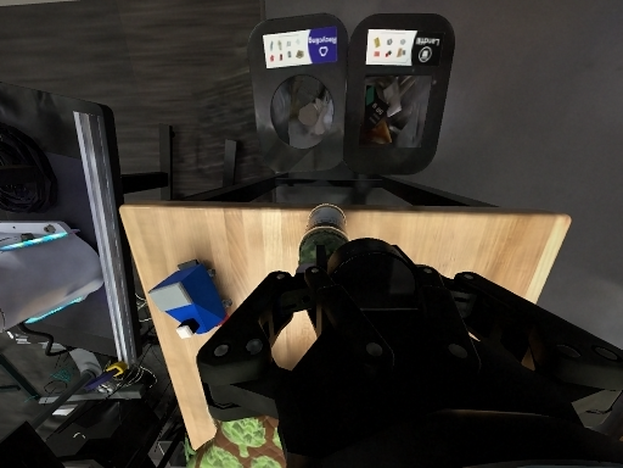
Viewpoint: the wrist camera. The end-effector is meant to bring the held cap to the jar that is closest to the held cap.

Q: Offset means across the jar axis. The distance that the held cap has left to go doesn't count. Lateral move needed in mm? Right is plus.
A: -27 mm
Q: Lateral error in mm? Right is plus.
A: 27 mm
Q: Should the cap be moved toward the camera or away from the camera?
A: away from the camera
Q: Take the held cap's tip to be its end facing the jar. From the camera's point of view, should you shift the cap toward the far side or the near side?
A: The far side
